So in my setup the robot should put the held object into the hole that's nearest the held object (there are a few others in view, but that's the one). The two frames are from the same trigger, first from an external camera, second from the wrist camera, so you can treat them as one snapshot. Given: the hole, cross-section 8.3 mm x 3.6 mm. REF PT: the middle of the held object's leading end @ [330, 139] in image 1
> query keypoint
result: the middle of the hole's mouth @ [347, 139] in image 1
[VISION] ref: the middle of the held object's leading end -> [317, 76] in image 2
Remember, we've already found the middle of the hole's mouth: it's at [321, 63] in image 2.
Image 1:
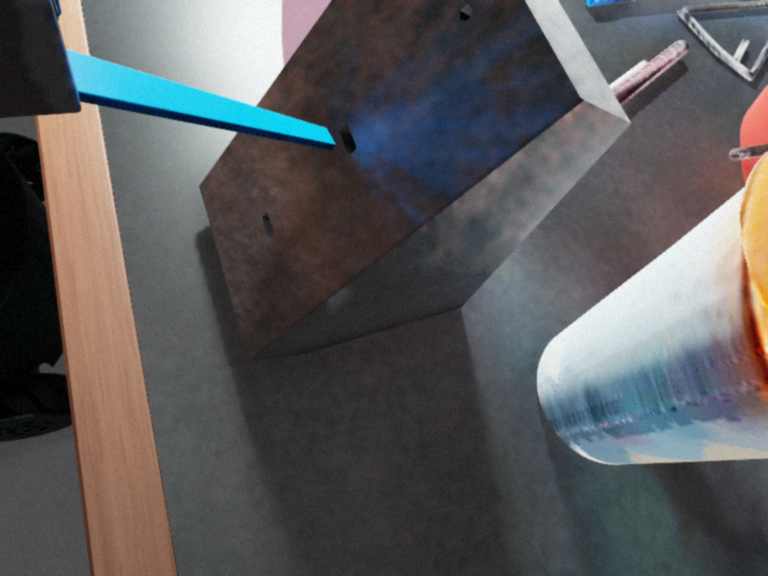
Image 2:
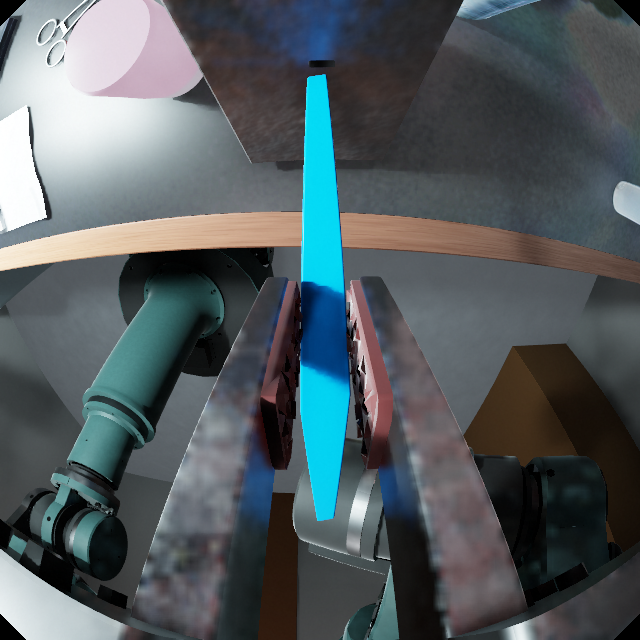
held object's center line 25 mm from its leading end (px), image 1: [251, 119]
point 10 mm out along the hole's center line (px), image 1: [318, 133]
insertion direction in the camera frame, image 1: [0.70, -0.03, 0.71]
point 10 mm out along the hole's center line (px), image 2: [322, 85]
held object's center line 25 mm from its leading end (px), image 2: [319, 138]
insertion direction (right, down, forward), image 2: [-0.02, -1.00, -0.09]
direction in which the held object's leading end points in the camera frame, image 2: [-0.02, -1.00, -0.06]
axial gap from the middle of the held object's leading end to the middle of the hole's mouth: 3 mm
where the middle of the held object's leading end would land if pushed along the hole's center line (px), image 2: [316, 69]
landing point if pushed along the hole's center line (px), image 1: [340, 141]
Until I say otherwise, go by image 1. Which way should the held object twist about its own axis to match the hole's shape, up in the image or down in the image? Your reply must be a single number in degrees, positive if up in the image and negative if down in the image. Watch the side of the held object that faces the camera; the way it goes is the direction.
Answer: -1
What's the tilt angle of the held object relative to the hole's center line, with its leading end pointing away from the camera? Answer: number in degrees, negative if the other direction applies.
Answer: 2
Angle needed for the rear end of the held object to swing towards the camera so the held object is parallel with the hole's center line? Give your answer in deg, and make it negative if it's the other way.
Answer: -2
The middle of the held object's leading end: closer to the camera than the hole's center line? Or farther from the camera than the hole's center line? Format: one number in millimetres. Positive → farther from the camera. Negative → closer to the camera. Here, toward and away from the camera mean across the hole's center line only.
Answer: 3
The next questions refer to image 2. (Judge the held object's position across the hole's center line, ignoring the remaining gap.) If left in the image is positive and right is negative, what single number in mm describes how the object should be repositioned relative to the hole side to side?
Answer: -2 mm
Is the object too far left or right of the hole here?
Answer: left
